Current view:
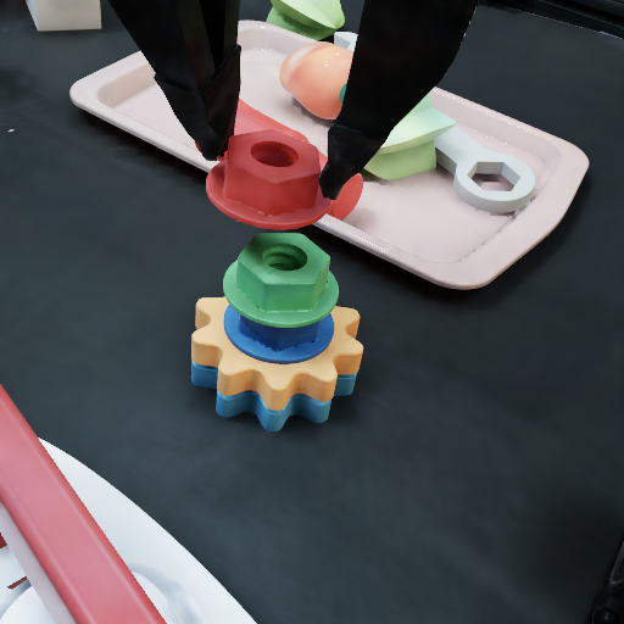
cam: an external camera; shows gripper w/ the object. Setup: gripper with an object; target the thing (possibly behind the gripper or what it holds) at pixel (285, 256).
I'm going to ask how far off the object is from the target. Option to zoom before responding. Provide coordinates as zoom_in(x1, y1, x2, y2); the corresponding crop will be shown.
zoom_in(130, 80, 360, 310)
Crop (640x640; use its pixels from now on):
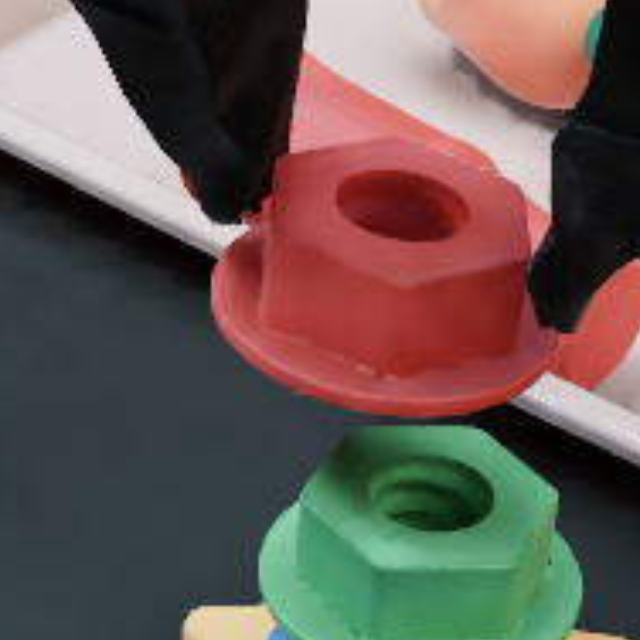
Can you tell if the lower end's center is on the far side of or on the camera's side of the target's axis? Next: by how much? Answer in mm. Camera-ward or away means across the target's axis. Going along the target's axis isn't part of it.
far side, 4.0 mm
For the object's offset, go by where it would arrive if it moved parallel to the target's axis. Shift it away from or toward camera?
Toward
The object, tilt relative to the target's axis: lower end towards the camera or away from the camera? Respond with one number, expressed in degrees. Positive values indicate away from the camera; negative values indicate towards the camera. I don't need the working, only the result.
0
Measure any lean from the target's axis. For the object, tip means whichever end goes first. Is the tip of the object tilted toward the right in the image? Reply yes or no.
no
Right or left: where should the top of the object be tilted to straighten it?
left
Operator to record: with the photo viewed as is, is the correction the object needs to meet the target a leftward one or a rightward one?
Rightward
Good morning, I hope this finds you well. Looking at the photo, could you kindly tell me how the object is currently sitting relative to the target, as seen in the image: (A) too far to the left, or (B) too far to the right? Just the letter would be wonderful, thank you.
A
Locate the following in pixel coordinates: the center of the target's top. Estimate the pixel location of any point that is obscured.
[432, 491]
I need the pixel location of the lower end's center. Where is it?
[385, 316]
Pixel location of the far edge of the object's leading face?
[397, 228]
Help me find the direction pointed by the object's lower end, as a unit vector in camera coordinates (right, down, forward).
[-0.17, 0.74, 0.65]
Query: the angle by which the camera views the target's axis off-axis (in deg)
53°
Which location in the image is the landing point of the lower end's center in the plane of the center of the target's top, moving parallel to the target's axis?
[371, 461]
